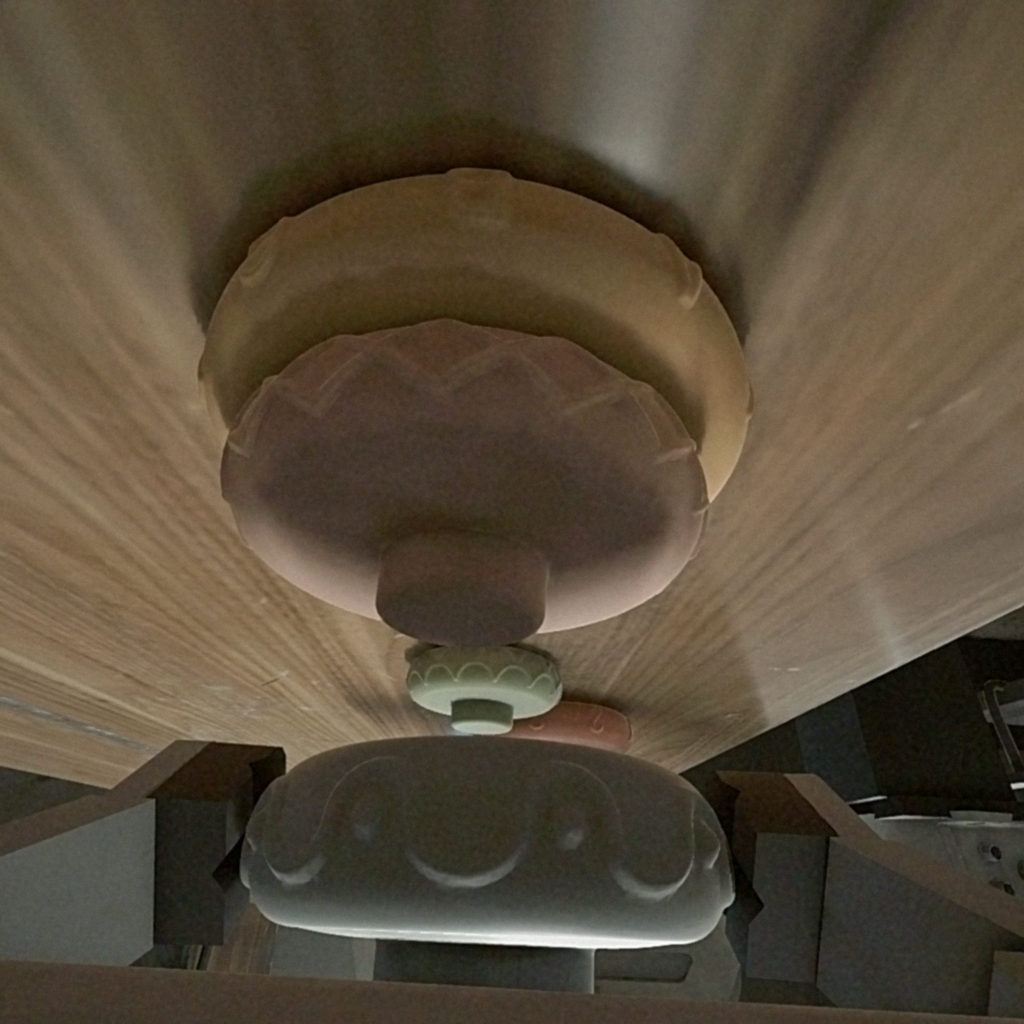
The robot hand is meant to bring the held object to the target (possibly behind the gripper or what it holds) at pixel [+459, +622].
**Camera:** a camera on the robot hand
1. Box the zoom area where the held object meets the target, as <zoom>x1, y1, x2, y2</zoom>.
<zoom>340, 494, 870, 1024</zoom>
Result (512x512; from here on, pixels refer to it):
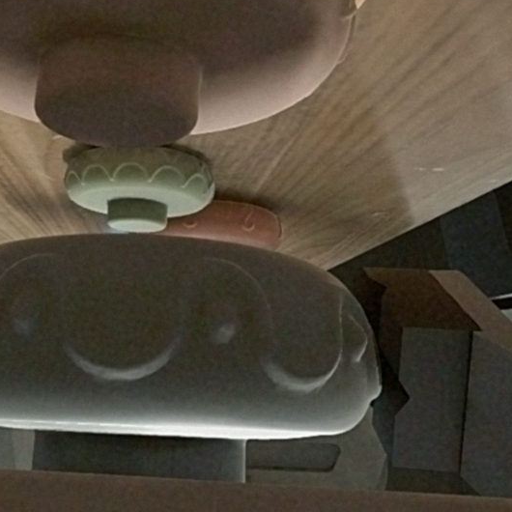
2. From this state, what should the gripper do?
Tilt the held object's tail end 5 degrees away from the camera, pivoting on its leading end. Shift the held object 6.7 mm left and 6.9 mm towards the camera. Then guide it straight on.
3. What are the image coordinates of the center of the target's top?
(115, 124)
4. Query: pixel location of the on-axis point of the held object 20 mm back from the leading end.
(139, 452)
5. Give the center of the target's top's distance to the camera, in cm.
8.9 cm
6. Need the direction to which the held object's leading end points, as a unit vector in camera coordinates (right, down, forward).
[0.04, -0.80, 0.60]
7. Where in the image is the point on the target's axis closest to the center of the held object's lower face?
(101, 271)
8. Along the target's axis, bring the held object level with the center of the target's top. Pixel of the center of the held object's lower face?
(155, 141)
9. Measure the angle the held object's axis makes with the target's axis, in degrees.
5 degrees
